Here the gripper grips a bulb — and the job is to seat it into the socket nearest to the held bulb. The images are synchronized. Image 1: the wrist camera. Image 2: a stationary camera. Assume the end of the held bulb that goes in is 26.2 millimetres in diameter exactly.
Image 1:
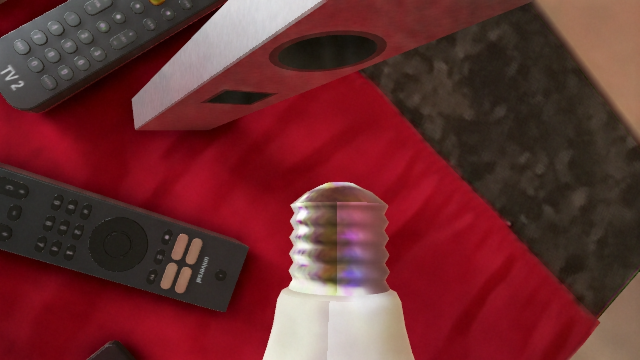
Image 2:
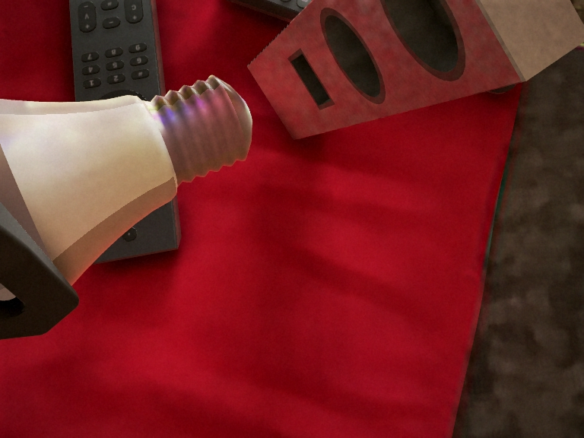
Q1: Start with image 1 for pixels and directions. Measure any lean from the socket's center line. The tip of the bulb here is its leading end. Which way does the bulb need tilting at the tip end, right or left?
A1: Left
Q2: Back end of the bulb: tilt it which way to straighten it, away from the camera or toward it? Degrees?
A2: Away from the camera, 11°
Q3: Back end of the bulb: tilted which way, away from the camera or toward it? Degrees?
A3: Toward the camera, 11°
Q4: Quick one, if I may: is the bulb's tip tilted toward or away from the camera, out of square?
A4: Away
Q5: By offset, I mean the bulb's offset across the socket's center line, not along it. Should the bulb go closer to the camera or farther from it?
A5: Farther
